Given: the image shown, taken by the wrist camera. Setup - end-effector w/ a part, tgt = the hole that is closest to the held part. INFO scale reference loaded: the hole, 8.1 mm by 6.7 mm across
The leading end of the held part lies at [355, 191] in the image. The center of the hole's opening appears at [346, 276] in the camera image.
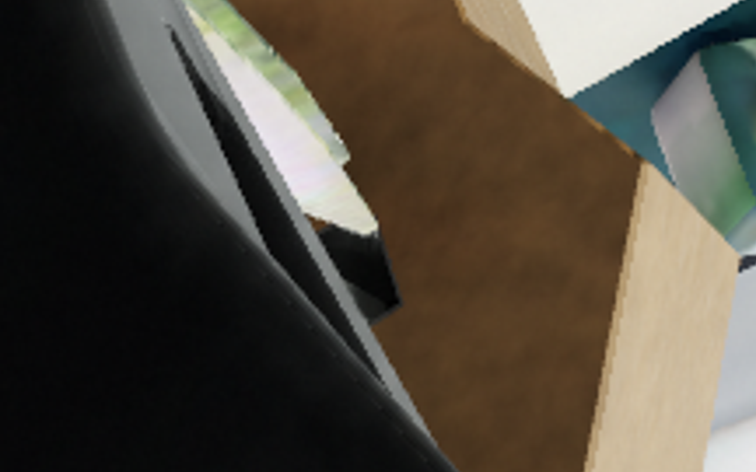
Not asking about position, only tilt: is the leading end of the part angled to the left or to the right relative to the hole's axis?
Left
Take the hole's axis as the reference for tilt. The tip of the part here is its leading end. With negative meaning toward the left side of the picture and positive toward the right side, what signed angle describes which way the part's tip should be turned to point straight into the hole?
+8.6°
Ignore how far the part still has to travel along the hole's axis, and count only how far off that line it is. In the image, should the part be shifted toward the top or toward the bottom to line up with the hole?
Toward the bottom
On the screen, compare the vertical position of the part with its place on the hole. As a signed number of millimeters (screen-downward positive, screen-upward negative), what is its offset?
-4.0 mm
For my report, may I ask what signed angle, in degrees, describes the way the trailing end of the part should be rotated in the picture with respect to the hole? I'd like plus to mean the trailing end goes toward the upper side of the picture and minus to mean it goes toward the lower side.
+7.1°
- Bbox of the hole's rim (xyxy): [295, 220, 399, 333]
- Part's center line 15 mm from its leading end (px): [312, 162]
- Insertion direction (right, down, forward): [0.45, 0.32, 0.83]
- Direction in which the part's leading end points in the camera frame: [0.30, 0.23, 0.93]
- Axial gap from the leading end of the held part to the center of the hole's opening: 9.1 mm
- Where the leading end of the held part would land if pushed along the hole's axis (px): [395, 220]
